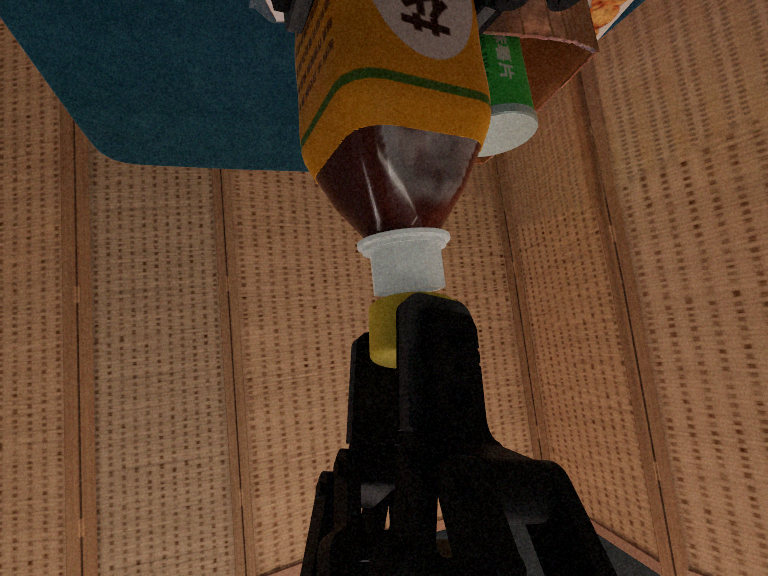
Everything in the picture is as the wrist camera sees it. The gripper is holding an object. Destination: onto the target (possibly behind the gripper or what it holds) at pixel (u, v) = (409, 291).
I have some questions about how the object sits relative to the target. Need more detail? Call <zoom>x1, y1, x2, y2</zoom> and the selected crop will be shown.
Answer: <zoom>370, 230, 510, 370</zoom>
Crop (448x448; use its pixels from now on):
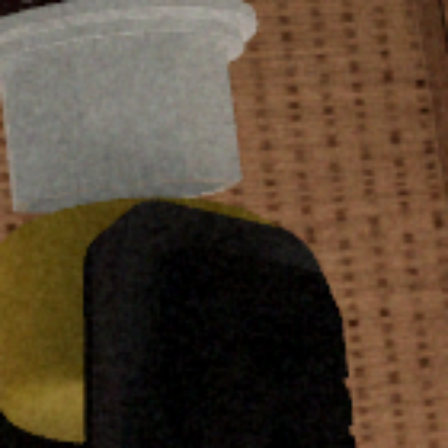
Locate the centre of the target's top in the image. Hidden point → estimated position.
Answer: (124, 197)
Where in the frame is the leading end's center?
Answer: (138, 254)
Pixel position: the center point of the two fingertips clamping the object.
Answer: (113, 356)
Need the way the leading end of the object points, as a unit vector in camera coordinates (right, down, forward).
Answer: [-0.03, -0.91, 0.42]
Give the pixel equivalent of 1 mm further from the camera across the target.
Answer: 0.9
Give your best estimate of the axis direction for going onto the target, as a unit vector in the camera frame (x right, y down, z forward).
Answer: [-0.11, -0.99, 0.12]
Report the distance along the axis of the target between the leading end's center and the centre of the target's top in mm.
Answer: 6.3 mm
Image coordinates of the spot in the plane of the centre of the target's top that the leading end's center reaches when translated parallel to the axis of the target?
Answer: (131, 196)
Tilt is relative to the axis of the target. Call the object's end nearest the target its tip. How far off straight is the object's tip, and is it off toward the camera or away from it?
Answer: 18°, away from the camera
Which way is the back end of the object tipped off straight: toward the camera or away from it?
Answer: The back end is tipped toward the camera.
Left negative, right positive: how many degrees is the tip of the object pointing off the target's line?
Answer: 3°
